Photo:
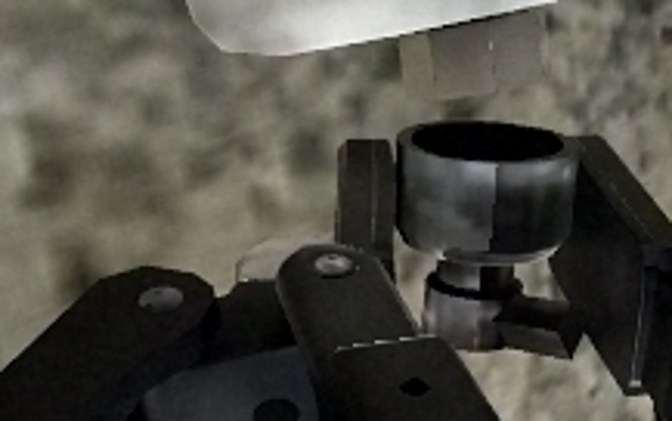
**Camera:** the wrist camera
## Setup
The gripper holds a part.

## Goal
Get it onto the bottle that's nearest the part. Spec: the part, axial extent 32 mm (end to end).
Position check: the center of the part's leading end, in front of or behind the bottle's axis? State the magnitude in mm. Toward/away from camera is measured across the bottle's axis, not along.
Can't tell exactly from this view: somewhere between 4.0 mm in front and 12.0 mm behind. A closer look or another angle would help.
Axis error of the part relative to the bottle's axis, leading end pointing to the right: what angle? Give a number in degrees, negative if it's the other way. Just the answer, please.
12
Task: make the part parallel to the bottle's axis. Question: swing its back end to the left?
no
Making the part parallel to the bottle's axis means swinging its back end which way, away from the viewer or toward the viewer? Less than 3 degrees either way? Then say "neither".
toward
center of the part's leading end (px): [487, 136]
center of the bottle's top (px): [479, 86]
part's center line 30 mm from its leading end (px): [469, 330]
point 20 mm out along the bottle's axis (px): [499, 230]
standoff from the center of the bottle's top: 7.6 mm
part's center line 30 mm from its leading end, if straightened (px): [514, 339]
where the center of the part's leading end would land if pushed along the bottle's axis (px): [479, 83]
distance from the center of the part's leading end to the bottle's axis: 4.6 mm
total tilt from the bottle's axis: 14 degrees
